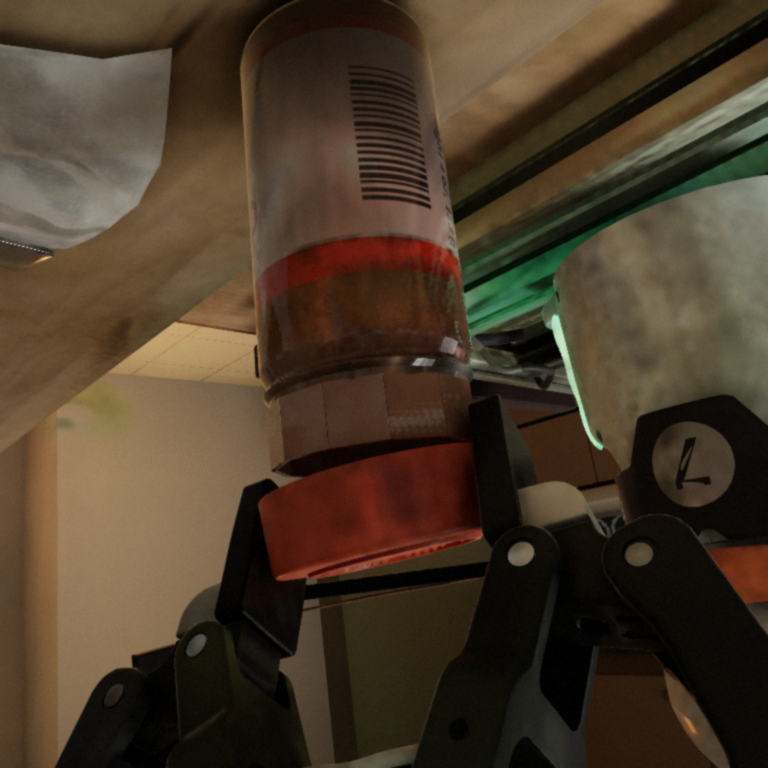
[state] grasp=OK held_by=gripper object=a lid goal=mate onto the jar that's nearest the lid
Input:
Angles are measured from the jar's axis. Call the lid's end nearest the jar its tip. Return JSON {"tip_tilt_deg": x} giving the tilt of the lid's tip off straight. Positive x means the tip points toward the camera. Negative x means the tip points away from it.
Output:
{"tip_tilt_deg": -2}
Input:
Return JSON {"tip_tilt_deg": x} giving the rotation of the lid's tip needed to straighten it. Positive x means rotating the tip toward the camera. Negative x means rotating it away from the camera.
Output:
{"tip_tilt_deg": 2}
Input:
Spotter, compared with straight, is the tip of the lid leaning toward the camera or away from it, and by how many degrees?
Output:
Away from the camera, 2°
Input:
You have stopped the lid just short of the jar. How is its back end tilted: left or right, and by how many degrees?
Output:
Right, 6°
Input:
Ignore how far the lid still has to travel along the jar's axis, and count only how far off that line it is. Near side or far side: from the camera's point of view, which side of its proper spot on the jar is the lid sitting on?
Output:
Near side
